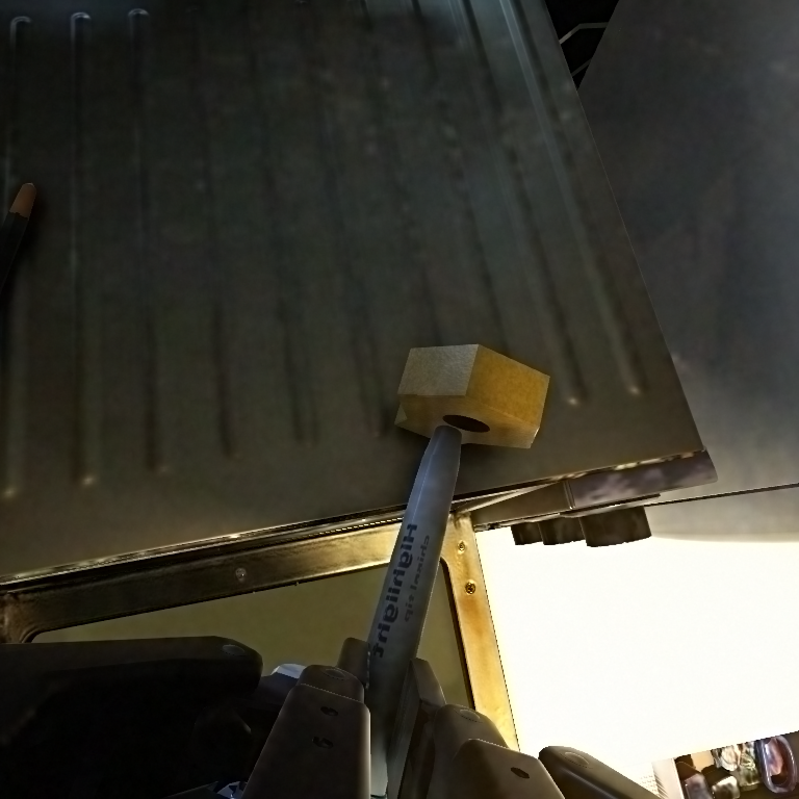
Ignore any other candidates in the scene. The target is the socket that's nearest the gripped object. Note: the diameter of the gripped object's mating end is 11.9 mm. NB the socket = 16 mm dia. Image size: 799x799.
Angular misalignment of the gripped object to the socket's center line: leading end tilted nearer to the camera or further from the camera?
further
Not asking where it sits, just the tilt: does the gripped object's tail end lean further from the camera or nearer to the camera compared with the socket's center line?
nearer
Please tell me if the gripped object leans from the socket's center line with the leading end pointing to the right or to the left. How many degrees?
0.2° left
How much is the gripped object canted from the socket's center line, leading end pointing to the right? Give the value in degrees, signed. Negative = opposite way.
-0.2
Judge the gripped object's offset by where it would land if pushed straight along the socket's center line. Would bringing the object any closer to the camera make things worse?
No
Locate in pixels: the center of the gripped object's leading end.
(448, 431)
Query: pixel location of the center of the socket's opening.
(466, 423)
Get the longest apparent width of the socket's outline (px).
49
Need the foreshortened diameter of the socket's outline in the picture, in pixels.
13
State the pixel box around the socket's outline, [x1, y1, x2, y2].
[442, 414, 489, 432]
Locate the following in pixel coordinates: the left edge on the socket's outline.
(442, 417)
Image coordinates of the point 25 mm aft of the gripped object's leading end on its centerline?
(430, 500)
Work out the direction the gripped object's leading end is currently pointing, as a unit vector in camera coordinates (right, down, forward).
[0.28, -0.83, 0.48]
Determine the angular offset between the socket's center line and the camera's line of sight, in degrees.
74.1
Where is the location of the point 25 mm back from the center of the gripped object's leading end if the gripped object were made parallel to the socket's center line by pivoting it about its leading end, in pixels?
(429, 503)
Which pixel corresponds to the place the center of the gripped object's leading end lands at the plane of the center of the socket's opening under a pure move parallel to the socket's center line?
(451, 423)
